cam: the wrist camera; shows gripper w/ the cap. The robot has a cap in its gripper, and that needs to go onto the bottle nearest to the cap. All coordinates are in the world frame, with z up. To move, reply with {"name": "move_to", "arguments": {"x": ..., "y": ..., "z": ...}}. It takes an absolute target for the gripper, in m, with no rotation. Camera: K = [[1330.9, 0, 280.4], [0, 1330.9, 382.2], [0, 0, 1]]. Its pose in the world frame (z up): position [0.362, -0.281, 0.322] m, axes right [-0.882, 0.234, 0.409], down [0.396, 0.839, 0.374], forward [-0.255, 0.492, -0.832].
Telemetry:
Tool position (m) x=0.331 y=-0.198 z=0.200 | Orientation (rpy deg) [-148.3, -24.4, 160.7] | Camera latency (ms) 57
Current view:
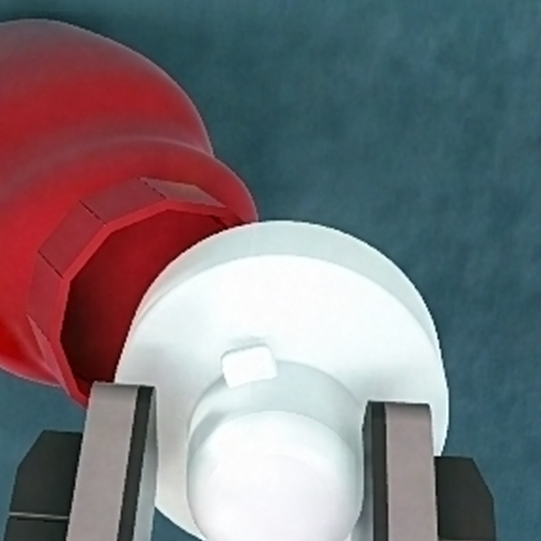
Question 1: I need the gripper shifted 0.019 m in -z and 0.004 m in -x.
{"name": "move_to", "arguments": {"x": 0.327, "y": -0.198, "z": 0.181}}
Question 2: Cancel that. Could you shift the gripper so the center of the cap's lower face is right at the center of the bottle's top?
{"name": "move_to", "arguments": {"x": 0.339, "y": -0.201, "z": 0.179}}
